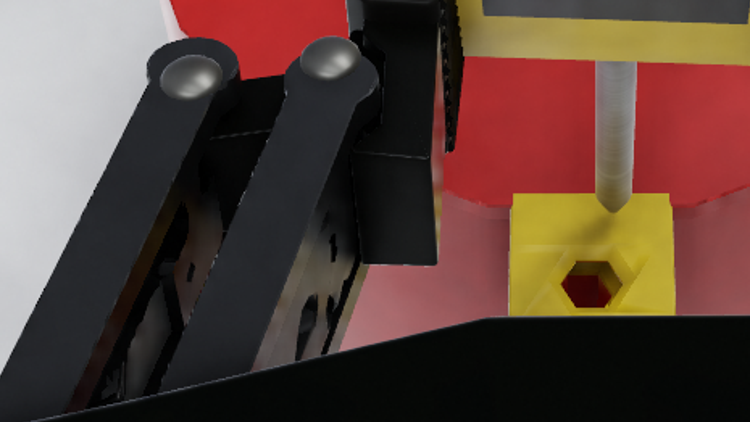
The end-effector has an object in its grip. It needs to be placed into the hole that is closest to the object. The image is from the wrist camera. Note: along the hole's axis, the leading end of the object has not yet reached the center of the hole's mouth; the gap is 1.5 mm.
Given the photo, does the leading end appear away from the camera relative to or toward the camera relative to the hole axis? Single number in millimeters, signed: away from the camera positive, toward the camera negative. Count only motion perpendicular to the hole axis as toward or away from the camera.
+8.0

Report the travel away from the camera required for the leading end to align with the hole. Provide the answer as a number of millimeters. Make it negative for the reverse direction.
-8.0

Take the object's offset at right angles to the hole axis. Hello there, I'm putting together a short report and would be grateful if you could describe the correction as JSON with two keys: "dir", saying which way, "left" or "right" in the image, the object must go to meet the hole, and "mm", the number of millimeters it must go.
{"dir": "left", "mm": 2.1}

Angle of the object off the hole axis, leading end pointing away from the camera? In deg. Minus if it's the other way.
+11

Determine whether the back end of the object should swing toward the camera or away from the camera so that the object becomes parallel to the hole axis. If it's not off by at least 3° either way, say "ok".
away

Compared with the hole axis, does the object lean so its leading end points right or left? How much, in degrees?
0°

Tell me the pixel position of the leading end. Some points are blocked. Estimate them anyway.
(613, 207)

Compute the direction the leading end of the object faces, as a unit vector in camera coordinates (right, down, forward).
[-0.03, 0.50, 0.87]

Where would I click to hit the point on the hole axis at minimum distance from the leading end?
(591, 270)

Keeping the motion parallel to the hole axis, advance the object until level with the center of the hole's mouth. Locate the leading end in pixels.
(612, 215)
